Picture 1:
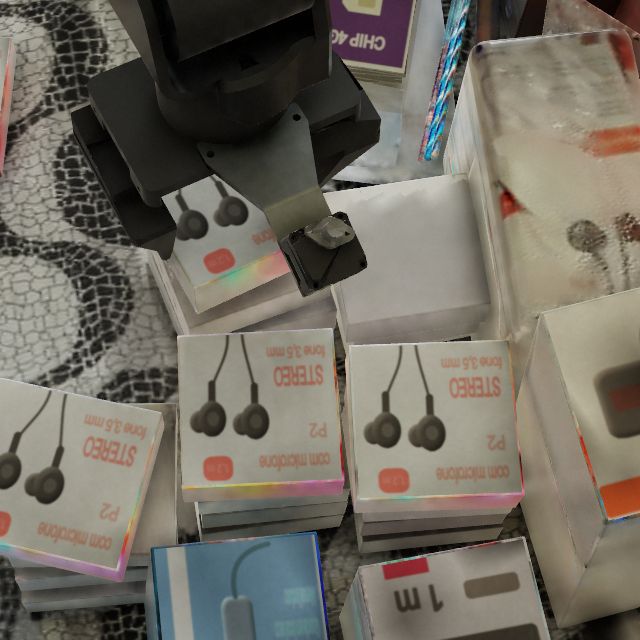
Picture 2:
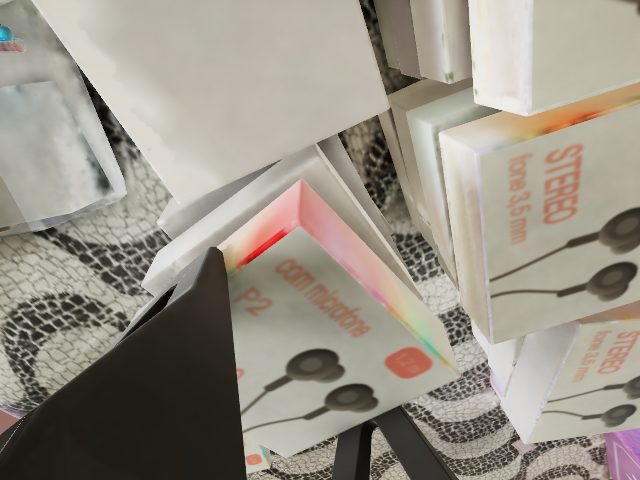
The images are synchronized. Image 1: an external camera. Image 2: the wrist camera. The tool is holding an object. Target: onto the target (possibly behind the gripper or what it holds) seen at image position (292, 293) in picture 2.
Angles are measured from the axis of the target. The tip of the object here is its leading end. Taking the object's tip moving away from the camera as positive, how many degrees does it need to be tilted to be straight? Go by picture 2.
4.5°

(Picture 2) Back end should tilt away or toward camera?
toward

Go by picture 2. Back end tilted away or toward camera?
away

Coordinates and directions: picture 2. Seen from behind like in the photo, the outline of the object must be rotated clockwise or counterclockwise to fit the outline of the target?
clockwise

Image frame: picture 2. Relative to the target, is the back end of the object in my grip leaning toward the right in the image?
No
